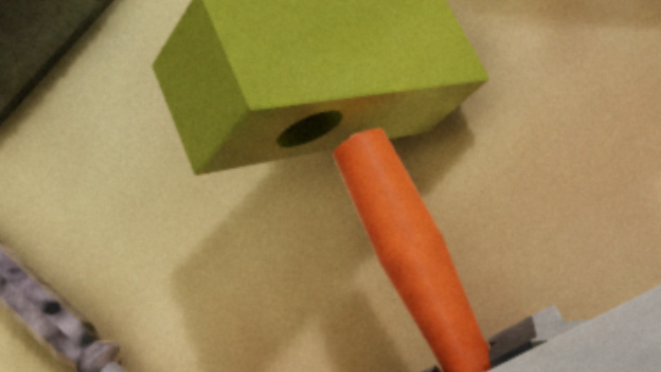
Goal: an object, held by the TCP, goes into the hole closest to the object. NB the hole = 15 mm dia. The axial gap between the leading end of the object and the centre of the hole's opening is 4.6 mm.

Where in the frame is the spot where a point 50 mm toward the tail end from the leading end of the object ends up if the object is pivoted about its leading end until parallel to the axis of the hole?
(461, 359)

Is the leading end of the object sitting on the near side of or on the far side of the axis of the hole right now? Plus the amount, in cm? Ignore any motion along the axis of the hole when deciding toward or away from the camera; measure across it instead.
Far side, 0.1 cm

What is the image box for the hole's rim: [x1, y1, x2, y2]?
[276, 110, 342, 147]

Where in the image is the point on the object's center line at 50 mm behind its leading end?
(464, 356)

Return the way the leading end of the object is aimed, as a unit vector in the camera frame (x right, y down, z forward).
[-0.45, -0.86, 0.25]

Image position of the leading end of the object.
(353, 134)

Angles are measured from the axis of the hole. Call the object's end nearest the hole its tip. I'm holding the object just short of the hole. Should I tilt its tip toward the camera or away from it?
Away from the camera.

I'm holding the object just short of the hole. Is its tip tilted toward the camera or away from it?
Toward the camera.

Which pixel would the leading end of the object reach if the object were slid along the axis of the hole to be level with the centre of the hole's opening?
(344, 115)

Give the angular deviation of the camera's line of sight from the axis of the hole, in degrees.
71°

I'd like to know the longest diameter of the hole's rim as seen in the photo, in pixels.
73 px

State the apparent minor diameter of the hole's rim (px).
24 px

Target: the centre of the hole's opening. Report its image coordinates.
(310, 129)

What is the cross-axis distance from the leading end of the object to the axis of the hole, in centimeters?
0.8 cm
